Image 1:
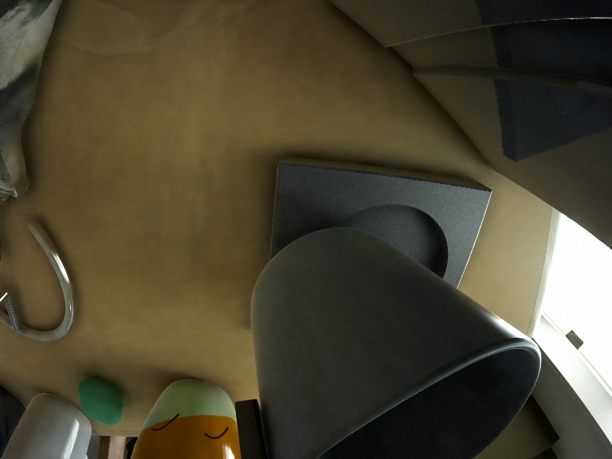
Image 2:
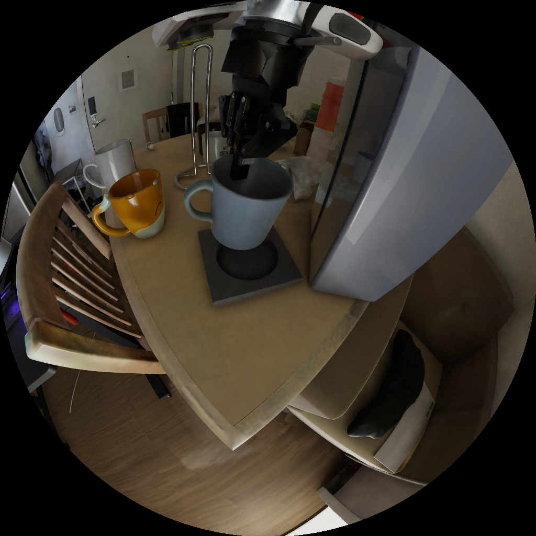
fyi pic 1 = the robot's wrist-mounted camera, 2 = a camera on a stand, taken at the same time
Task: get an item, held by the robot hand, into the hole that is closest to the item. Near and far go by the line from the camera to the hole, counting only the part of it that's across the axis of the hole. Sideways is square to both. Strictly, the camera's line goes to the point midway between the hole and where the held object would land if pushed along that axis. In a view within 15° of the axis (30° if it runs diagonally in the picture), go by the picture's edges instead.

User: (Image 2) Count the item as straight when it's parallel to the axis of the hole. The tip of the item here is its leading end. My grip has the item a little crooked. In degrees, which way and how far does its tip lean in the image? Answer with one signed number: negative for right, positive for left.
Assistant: 8°
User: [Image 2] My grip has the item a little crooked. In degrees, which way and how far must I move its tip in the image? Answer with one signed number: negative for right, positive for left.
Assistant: -8°
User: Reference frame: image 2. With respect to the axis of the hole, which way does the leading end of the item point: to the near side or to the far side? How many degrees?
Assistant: Far side, 6°
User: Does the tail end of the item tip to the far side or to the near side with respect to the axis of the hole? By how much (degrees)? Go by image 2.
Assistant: Near side, 6°
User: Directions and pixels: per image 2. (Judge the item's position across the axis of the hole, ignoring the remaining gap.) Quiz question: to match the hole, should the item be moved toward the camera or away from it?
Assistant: Toward it
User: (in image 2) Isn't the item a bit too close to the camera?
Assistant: No
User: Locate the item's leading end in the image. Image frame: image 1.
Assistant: (331, 301)
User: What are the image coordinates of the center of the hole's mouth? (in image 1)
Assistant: (381, 274)
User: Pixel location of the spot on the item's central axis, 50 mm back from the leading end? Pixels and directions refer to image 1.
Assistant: (375, 373)
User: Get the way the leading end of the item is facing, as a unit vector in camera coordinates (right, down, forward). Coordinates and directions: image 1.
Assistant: [-0.26, -0.35, 0.90]
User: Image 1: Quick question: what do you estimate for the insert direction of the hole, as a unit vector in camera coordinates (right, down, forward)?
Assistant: [-0.10, -0.44, 0.89]
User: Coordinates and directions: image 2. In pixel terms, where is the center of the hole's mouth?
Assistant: (247, 253)
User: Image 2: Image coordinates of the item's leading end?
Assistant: (239, 226)
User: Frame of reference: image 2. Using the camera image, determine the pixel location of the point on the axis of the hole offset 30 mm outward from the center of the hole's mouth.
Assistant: (248, 237)
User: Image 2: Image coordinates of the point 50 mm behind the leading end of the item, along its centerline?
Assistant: (246, 199)
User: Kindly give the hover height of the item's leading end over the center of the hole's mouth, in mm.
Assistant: 20.5 mm
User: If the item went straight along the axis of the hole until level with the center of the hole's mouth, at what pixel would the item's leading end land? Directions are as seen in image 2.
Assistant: (238, 237)
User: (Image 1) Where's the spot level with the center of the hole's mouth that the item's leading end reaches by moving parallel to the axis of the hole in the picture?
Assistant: (324, 277)
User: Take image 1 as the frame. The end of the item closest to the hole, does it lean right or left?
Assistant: It leans left.
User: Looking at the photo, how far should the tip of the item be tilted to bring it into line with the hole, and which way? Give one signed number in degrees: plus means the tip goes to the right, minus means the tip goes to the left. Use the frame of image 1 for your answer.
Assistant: 10°
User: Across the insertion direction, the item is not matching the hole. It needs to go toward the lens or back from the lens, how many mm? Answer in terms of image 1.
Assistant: Back from the lens, 13.3 mm.
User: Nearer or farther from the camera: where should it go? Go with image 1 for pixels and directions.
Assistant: farther
